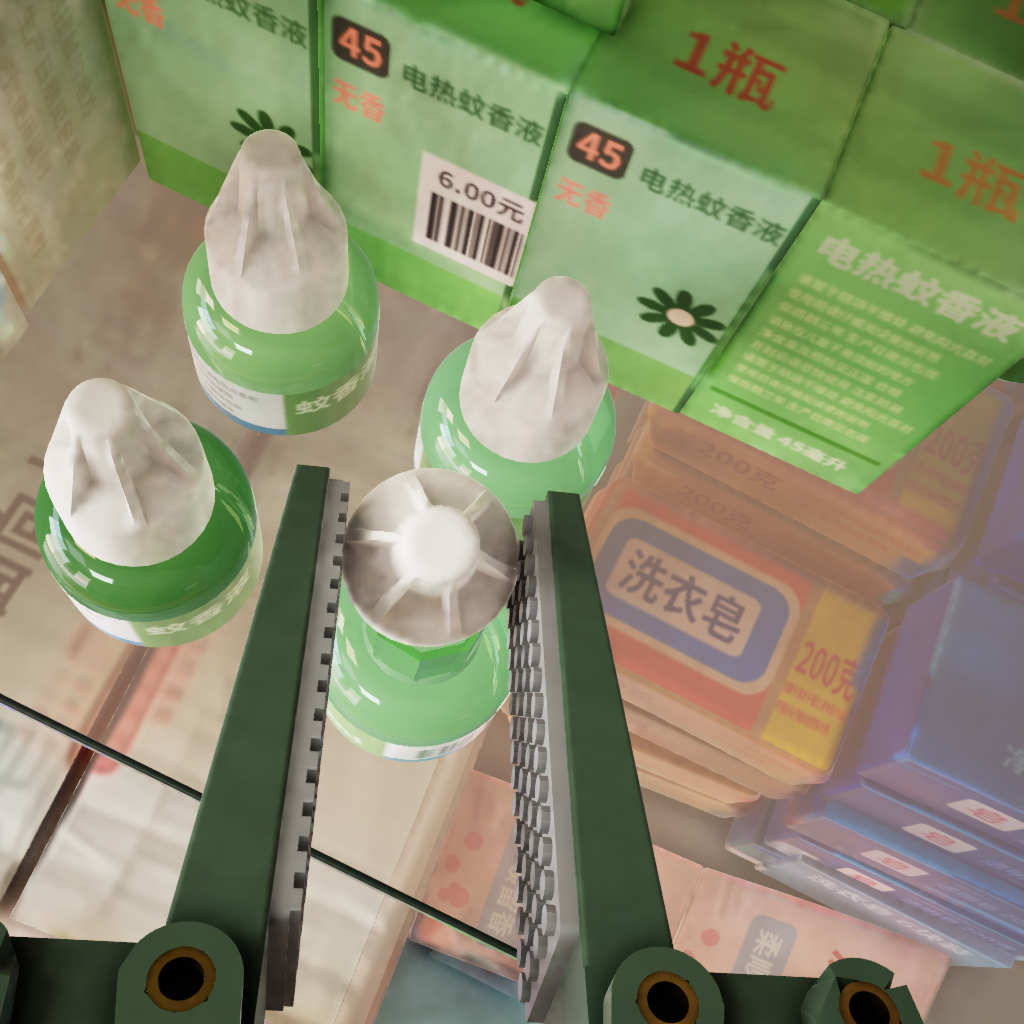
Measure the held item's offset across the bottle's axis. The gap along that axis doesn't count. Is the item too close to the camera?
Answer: No.
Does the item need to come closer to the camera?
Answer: Yes.
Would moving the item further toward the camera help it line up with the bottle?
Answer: Yes
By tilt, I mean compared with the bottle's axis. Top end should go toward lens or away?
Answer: away
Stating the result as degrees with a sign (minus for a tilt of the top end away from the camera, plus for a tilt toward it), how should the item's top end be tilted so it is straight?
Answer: -13.9°
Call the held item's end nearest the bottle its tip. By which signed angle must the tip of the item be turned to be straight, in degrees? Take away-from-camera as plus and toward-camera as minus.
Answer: -13.9°
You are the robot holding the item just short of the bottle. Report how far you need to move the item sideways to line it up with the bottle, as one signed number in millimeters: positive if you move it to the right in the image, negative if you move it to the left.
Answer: +2.2 mm
